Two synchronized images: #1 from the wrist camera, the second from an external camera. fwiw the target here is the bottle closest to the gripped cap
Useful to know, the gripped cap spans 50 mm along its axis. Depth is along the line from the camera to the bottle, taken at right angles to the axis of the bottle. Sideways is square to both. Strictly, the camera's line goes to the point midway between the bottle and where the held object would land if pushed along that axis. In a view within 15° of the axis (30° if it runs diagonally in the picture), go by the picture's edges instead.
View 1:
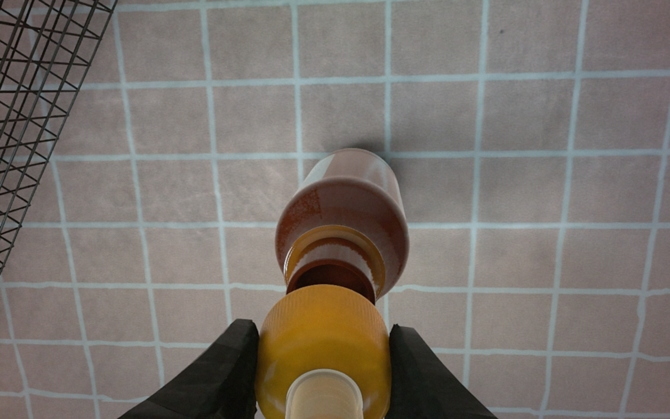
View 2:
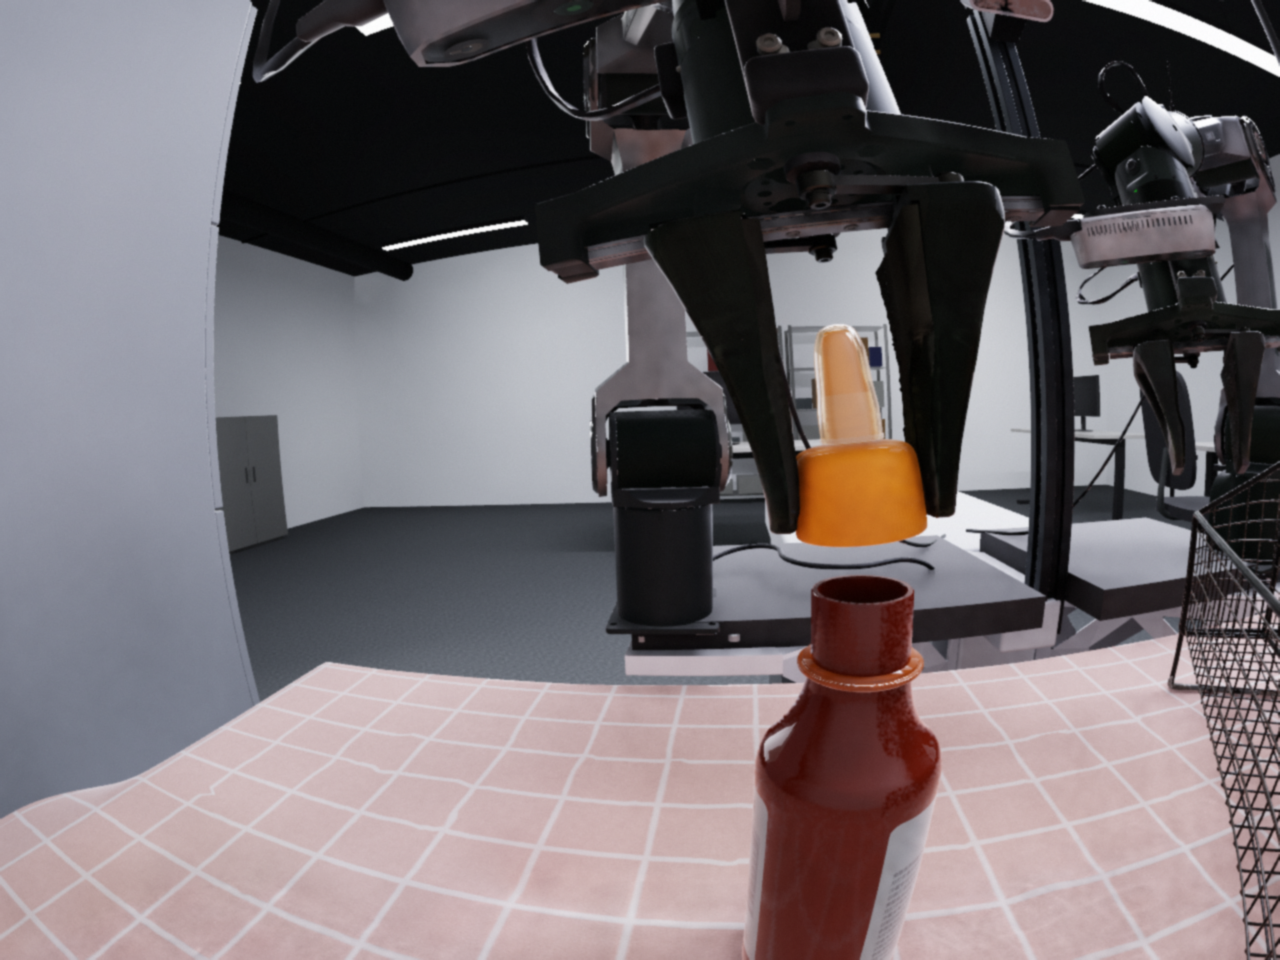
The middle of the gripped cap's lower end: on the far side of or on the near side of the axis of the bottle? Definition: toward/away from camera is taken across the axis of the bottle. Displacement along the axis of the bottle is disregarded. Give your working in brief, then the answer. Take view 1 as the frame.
View 1: leading end at [324, 342], bottle at [330, 301]
View 2: leading end at [861, 531], bottle at [862, 588]
Let g be the gap along the axis, d the offset away from view 1's camera, and s the offset to the right in view 1
s ≈ 0.5 mm
In view 1 it looks 10.3 mm out along the axis: 0.44 g + 0.9 d = 10.3
In view 2 it looks 13.5 mm out along the axis: 0.96 g + 0.29 d - 0.01 s = 13.5
Solving: g = 12.4 mm, d = 5.4 mm
Answer: Far side

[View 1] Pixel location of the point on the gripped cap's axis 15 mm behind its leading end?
[322, 379]

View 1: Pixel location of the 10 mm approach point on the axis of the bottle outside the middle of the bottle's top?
[326, 318]

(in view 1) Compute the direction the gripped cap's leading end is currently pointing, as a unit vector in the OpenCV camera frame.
[0.00, -0.27, 0.96]

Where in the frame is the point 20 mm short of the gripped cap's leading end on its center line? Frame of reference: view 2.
[854, 448]

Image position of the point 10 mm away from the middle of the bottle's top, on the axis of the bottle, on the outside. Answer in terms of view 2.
[864, 547]

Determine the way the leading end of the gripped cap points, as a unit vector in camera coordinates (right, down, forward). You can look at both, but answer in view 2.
[0.13, 0.99, 0.08]

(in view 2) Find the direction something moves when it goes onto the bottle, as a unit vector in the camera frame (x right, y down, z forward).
[0.05, 0.99, 0.11]

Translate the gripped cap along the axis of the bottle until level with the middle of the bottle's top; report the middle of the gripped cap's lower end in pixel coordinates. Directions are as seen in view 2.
[860, 582]

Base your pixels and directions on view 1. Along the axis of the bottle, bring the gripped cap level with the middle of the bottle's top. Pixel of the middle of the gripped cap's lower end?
[328, 318]
